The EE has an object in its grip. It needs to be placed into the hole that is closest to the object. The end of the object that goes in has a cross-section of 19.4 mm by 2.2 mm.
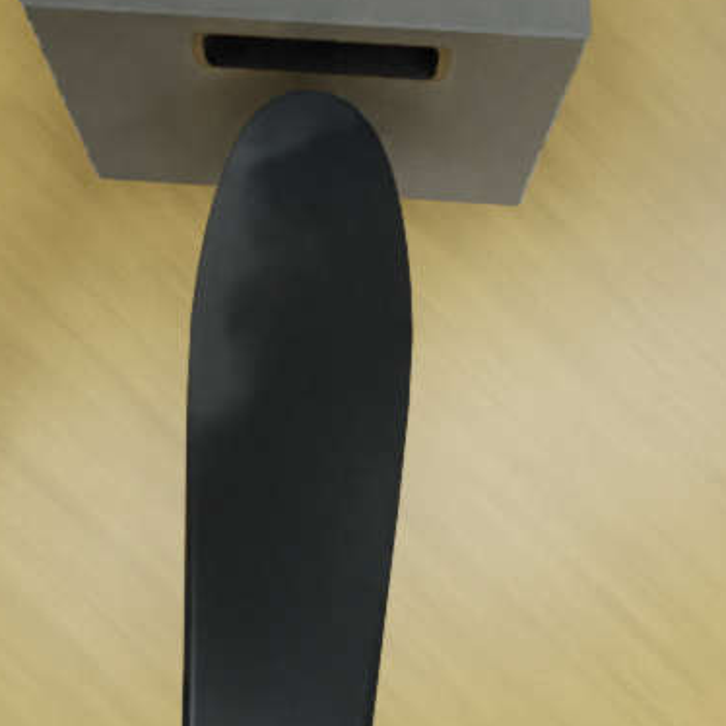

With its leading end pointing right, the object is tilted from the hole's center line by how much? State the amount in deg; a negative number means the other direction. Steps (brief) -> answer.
Leading end at [314, 93]
50 mm back along its center line: [280, 626]
If it were straight, that would be at [271, 633]
The difference has a component of 8.4 px right
At about 12.42 px/mm, that's 8.4 / 12.42 = 0.7 mm
Its rear end leans asin(0.7 / 50) = 1° that way, so its leading end points left
Final answer: -1
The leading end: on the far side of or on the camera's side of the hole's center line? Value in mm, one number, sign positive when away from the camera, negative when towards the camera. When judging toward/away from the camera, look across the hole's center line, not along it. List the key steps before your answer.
Leading end at [314, 93], hole at [320, 57]
Gap along the axis ≈ 4.5 mm
Pushed straight in, it lands at [317, 54]
Its miss has a component of 2.1 px towards the camera
Scale that way ≈ 4.57 px/mm
Offset = 2.1 / 4.57 = 0.5 mm
Final answer: -0.5
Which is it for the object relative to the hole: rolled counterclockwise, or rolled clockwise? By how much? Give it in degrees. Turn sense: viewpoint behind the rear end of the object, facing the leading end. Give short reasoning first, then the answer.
Across its leading end, its midline runs from [273, 89] to [355, 98]
Matched to the hole, that would run from [273, 91] to [356, 95]
So it's rolled about 7° clockwise
Final answer: 7° clockwise
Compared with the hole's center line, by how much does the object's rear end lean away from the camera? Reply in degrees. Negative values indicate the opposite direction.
-7
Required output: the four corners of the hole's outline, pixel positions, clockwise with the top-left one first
[200, 33], [441, 47], [435, 80], [206, 66]
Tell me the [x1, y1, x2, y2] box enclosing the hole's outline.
[200, 33, 441, 80]
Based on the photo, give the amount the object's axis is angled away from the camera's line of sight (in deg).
57
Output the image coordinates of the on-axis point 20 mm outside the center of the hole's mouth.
[305, 241]
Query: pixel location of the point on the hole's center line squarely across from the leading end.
[317, 96]
